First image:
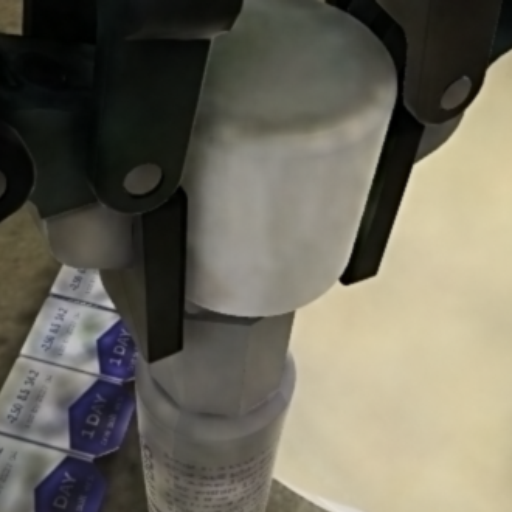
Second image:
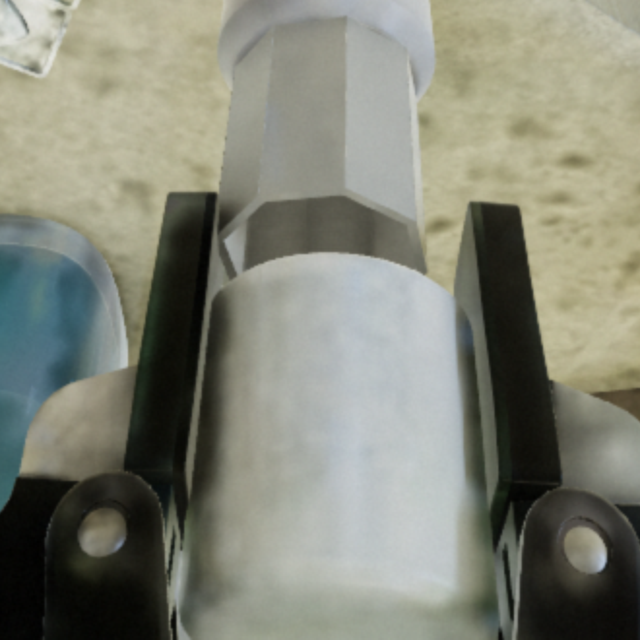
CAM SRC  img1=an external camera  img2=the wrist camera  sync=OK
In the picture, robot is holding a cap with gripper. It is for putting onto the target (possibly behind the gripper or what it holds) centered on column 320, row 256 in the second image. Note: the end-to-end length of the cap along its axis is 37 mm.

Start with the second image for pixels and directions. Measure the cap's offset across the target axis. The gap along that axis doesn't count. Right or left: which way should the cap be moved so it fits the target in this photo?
left
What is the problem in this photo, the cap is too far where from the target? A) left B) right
B
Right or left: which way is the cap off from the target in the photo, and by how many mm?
Right, 2.6 mm
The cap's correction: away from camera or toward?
Toward the camera.
